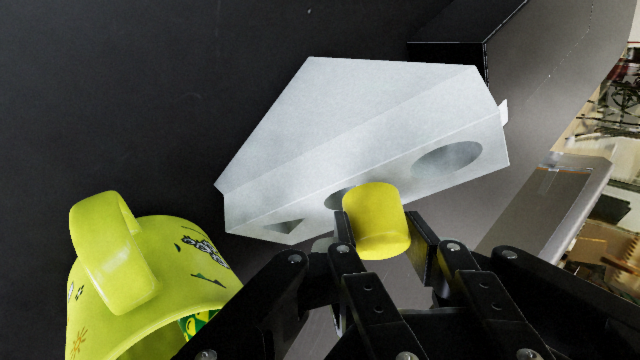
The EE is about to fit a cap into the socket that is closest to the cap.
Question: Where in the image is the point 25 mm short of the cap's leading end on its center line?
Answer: [378, 240]

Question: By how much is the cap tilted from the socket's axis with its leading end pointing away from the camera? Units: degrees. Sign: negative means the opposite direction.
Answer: 11

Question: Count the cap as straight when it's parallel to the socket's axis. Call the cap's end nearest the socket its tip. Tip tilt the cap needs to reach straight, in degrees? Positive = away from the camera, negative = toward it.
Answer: -11°

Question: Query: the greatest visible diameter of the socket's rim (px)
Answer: 63 px

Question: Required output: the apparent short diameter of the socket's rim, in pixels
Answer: 23 px

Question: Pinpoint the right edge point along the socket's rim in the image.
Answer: [385, 190]

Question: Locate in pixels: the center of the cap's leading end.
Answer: [370, 198]

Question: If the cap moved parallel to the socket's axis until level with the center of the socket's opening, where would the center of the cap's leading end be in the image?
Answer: [368, 192]

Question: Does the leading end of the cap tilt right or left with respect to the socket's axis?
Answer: right

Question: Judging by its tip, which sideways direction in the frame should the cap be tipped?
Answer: Left

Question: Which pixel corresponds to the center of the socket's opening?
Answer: [354, 198]

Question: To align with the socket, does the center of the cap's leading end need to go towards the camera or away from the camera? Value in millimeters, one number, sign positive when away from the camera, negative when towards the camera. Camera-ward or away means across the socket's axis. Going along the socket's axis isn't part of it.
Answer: 3.8

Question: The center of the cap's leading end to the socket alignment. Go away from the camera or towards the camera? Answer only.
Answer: away
